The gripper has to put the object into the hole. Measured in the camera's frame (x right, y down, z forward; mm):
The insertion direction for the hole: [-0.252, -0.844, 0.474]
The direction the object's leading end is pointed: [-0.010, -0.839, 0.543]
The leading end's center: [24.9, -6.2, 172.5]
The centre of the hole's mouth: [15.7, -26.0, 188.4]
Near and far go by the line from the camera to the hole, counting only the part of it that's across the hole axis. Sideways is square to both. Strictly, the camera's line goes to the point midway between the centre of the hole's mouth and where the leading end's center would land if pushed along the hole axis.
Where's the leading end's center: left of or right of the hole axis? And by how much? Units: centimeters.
0.37 cm right
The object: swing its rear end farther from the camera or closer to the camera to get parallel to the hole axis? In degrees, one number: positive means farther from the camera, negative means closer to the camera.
8
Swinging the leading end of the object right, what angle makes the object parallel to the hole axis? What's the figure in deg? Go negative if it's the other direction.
-12
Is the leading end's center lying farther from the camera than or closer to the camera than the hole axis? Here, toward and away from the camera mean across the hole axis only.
closer
